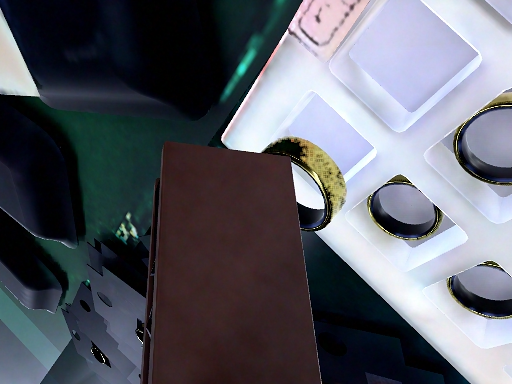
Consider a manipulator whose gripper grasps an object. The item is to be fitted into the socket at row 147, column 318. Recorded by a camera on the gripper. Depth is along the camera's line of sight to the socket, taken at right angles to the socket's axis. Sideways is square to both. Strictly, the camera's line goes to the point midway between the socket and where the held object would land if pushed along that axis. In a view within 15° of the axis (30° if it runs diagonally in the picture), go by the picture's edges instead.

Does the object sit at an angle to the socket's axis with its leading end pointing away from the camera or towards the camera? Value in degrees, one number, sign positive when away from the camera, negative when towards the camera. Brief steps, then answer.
If it were straight, the object would be seen about 41° from end-on
It's seen about 50° from end-on
Its tail end leans 50 - 41 = 9° away from the camera, so its leading end points towards the camera
Final answer: -9
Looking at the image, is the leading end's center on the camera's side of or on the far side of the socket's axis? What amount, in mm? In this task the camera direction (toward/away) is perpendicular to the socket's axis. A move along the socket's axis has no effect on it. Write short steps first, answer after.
Leading end at (305, 177), socket at (318, 147)
Gap along the axis ≈ 28.6 mm
Pushed straight in, it lands at (349, 130)
Its miss has a component of 34.3 px towards the camera
Scale that way ≈ 2.77 px/mm
Offset = 34.3 / 2.77 = 12.4 mm
Final answer: camera's side, 12.4 mm
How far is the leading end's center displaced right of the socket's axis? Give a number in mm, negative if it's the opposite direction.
+3.1
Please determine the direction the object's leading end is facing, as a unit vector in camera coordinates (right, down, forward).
[0.61, -0.57, 0.55]
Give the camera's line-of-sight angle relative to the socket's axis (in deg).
37°
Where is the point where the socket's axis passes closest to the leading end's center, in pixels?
(271, 193)
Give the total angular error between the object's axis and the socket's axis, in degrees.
9°
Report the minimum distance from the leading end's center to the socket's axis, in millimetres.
12.8 mm
